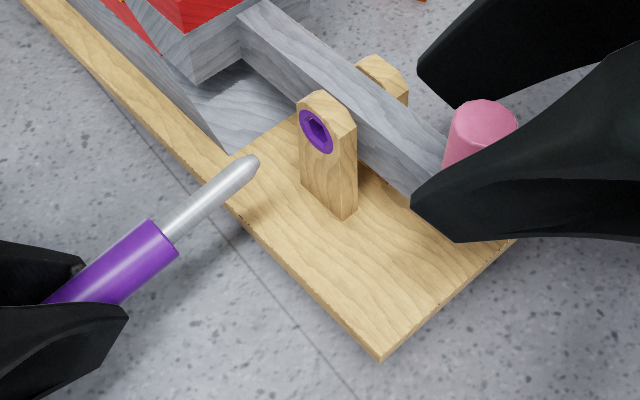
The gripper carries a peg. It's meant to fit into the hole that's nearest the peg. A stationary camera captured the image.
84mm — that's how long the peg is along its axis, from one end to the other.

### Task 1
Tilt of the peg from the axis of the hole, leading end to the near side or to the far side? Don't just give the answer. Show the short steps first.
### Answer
If it were straight, the peg would be seen about 71° from end-on
It's seen about 80° from end-on
Its tail end leans 80 - 71 = 9° to the far side, so its leading end points to the near side
Final answer: near side

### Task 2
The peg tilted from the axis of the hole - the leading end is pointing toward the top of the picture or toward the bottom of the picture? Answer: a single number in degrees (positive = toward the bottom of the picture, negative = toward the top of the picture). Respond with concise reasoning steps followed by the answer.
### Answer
Leading end at (256,158)
50 mm back along its center line: (126,266)
If it were straight, that would be at (118,254)
The difference has a component of 14.7 px toward the bottom of the picture
At about 3.51 px/mm, that's 14.7 / 3.51 = 4.2 mm
Its tail end leans asin(4.2 / 50) = 5° that way, so its leading end points toward the top of the picture
Final answer: -5

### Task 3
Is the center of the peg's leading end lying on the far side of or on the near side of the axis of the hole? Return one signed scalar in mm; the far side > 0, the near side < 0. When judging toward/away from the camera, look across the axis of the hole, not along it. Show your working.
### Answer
Leading end at (256,158), hole at (316,131)
Gap along the axis ≈ 24.1 mm
Pushed straight in, it lands at (315,118)
Its miss has a component of 6.9 px to the near side
Scale that way ≈ 1.3 px/mm
Offset = 6.9 / 1.3 = 5.3 mm
Final answer: -5.3

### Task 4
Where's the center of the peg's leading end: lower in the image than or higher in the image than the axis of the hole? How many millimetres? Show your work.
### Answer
Leading end at (256,158), hole at (316,131)
Gap along the axis ≈ 24.1 mm
Pushed straight in, it lands at (315,118)
Its miss has a component of 11.8 px toward the top of the picture
Scale that way ≈ 3.11 px/mm
Offset = 11.8 / 3.11 = 3.8 mm
Final answer: 3.8 mm higher

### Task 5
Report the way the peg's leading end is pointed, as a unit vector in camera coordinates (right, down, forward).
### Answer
[0.74, -0.64, 0.21]
